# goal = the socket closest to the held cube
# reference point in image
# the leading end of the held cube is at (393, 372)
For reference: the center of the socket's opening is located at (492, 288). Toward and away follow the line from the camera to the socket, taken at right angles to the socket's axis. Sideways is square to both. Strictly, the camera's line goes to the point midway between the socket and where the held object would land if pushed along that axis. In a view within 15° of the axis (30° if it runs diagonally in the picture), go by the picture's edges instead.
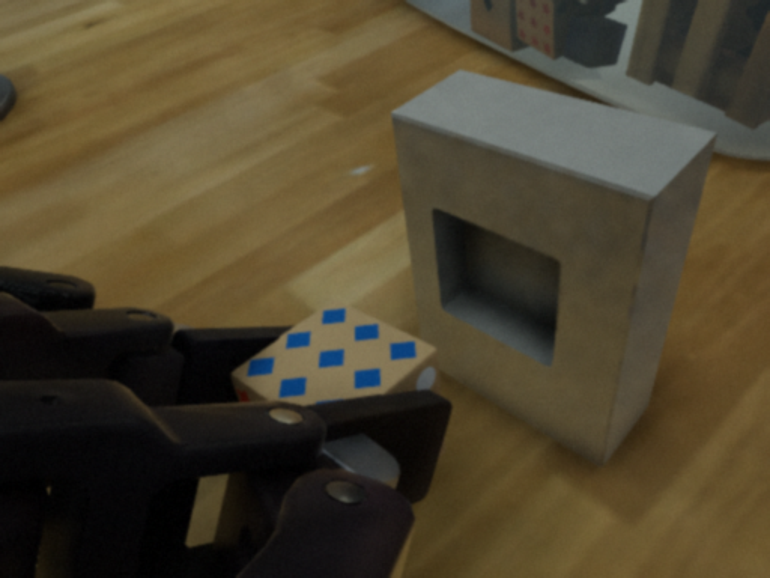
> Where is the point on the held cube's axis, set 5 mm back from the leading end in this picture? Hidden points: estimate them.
(378, 385)
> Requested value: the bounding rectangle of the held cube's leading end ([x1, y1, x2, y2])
[338, 295, 449, 450]
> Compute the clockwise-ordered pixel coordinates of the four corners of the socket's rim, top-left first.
(431, 206), (561, 260), (552, 369), (441, 309)
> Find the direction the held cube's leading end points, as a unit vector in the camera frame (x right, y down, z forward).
[0.70, -0.47, 0.54]
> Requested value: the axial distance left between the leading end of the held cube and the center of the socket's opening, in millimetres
28.9 mm
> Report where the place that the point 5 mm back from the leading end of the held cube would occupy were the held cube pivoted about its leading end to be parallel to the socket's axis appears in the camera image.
(378, 386)
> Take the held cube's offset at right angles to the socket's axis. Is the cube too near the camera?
No
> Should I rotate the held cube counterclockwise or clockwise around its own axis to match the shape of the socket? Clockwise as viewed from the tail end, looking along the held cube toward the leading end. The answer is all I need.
clockwise
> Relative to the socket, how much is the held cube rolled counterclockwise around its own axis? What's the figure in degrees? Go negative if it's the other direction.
5
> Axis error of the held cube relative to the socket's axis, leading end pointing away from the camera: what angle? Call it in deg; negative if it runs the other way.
5
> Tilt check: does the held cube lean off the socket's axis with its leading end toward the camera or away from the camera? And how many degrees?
away, 5°
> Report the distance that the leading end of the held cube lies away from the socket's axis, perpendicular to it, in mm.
9.1 mm
